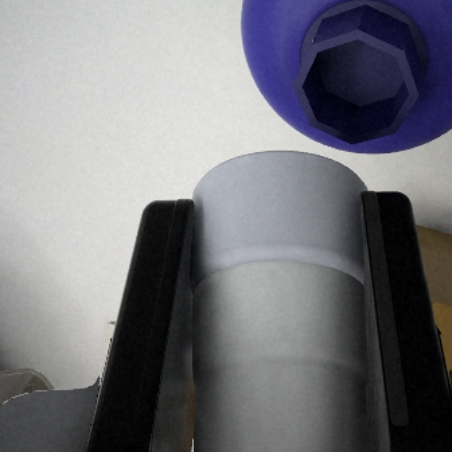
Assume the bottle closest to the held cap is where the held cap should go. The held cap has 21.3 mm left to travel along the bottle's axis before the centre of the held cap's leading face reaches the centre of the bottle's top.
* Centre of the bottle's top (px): (354, 91)

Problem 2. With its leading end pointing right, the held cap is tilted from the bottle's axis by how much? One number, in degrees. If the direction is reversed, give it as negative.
-15.5

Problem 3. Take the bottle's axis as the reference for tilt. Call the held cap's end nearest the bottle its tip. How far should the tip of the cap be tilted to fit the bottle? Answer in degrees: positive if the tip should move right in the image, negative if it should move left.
+15.5°
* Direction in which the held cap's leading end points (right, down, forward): [0.01, -0.86, 0.52]

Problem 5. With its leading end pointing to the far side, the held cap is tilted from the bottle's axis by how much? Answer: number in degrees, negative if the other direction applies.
-19.6

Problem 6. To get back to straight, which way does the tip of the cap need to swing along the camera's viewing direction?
Away from the camera

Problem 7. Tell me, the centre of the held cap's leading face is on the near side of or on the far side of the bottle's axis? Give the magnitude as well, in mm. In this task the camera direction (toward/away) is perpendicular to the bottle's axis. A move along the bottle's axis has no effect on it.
Far side, 8.9 mm

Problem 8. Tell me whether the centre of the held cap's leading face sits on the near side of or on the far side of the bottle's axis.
Far side
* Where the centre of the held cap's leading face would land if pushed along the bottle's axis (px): (307, 127)
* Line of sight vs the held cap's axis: 58.1°
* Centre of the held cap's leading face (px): (281, 201)
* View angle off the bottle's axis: 27.1°
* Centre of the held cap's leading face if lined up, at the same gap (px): (335, 162)
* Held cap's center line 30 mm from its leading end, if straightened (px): (223, 362)
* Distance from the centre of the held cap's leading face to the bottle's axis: 10.5 mm
